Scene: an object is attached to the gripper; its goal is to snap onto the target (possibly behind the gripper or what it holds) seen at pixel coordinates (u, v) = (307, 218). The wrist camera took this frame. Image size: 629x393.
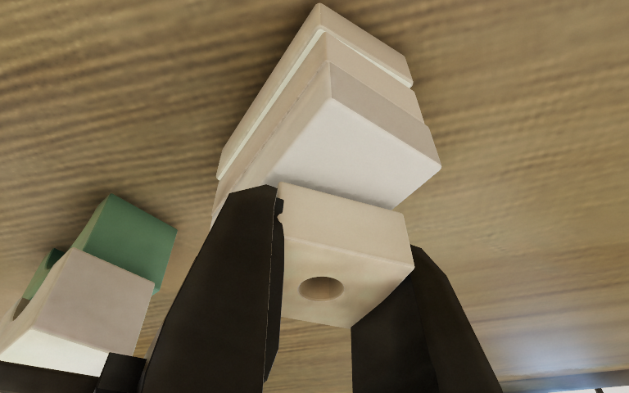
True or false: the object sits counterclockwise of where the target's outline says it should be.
True.
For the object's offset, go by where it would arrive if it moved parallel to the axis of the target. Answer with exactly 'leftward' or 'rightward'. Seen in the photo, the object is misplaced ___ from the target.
rightward
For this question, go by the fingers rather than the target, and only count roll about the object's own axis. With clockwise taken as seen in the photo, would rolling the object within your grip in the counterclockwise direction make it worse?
Yes
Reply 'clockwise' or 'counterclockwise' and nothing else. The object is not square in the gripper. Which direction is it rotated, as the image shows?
counterclockwise
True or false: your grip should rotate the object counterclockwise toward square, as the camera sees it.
False
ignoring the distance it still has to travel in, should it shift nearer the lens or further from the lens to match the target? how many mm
nearer the lens, 3.8 mm
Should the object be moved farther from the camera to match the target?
No
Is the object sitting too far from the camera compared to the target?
Yes
